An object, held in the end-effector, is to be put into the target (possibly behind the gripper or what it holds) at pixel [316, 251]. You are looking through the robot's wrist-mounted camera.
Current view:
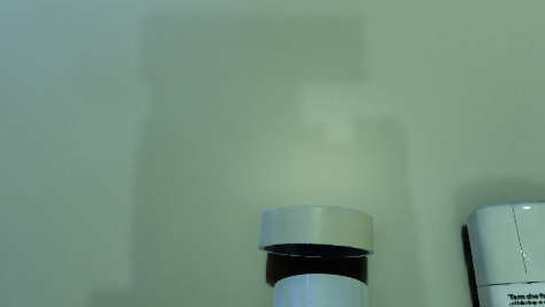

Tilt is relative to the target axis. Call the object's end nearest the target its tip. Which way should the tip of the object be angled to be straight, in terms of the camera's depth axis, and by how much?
Toward the camera, 13°

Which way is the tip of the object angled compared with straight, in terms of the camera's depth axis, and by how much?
Away from the camera, 13°

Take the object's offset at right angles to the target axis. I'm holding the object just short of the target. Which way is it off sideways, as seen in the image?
Right.

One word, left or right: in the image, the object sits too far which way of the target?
right
